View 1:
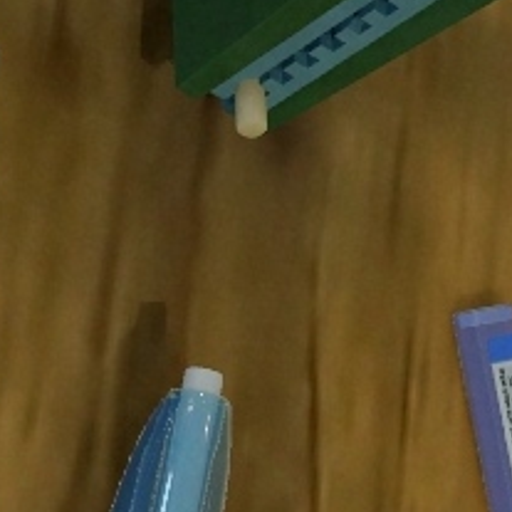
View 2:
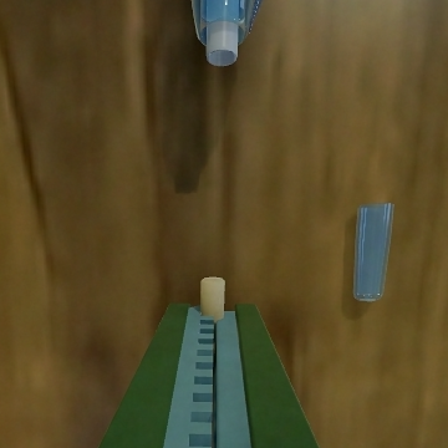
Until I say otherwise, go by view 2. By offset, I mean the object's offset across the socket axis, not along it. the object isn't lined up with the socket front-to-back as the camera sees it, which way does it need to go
forward, toward the camera
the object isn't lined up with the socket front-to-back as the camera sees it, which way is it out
back, away from the camera
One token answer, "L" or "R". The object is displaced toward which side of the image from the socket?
L
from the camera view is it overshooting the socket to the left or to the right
to the left
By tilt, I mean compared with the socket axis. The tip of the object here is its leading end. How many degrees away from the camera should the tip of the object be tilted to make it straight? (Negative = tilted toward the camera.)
18.8°
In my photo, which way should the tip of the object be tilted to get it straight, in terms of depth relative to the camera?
Away from the camera
